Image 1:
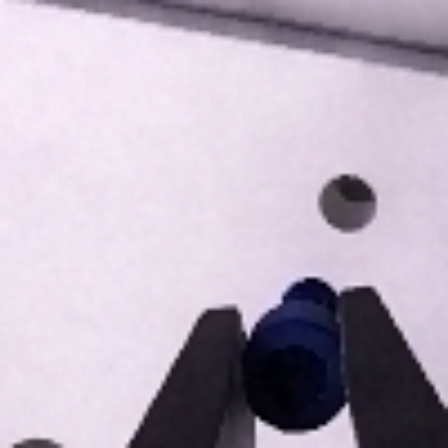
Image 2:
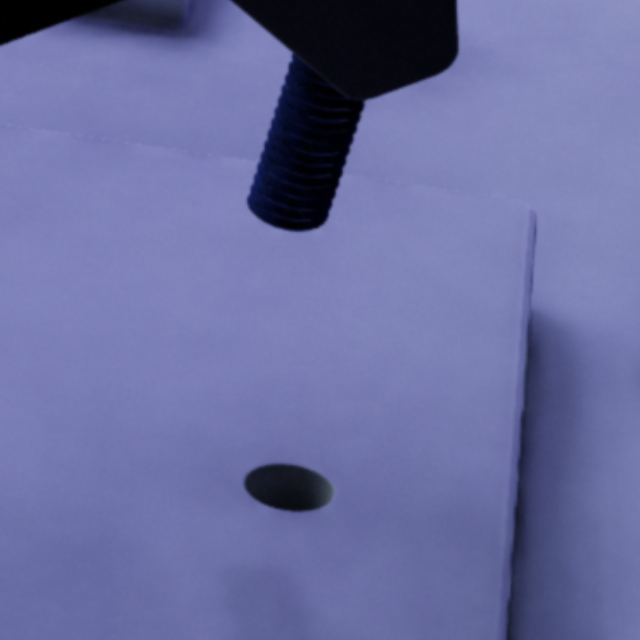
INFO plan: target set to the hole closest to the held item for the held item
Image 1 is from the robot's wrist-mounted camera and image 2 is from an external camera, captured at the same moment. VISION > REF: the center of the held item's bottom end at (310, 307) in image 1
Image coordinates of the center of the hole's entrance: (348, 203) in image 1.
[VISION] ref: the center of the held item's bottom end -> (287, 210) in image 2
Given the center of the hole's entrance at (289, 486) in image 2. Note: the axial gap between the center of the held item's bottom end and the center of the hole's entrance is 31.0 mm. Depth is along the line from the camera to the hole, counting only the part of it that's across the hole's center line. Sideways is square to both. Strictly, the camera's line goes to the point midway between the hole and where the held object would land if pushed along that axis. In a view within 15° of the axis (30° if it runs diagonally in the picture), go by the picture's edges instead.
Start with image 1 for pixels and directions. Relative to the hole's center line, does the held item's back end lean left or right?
Right

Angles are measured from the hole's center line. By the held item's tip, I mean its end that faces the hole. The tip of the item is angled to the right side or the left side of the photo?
It is angled to the left side.

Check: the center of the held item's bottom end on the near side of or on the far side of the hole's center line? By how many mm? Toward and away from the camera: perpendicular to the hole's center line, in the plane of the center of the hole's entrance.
4.0 mm to the far side

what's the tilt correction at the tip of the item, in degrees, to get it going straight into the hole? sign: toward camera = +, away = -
+9.4°
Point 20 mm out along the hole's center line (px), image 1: (329, 248)
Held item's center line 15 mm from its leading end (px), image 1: (303, 340)
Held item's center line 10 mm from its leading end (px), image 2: (313, 125)
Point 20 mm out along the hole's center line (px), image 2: (314, 315)
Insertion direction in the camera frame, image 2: [-0.09, 0.87, 0.48]
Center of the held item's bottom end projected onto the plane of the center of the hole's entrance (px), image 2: (250, 479)
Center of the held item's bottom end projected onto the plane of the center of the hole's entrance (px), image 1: (343, 228)
